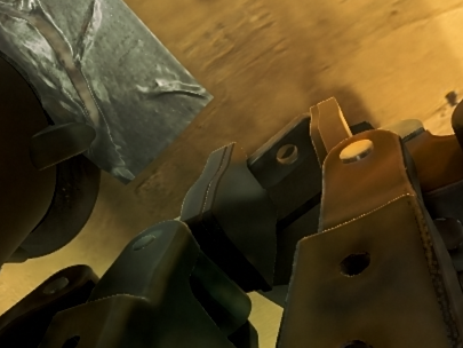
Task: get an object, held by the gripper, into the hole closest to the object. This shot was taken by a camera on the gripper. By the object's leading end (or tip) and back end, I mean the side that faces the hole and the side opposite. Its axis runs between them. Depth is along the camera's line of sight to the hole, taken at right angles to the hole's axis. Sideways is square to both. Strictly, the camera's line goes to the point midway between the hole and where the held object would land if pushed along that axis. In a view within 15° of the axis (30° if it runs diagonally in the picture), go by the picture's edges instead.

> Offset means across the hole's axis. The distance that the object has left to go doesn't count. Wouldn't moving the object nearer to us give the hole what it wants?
Yes
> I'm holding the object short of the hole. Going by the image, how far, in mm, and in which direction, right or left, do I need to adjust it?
3.9 mm, left
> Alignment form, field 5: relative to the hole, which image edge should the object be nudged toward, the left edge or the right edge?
Left edge
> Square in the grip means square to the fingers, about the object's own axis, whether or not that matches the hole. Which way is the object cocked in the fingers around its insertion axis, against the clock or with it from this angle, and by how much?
Against the clock, 13°
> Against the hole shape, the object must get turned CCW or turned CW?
CW
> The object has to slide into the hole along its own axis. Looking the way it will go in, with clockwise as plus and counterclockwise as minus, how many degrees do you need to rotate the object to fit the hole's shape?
+5°
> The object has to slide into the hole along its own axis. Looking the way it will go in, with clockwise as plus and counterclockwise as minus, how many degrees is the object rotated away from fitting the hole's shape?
-5°
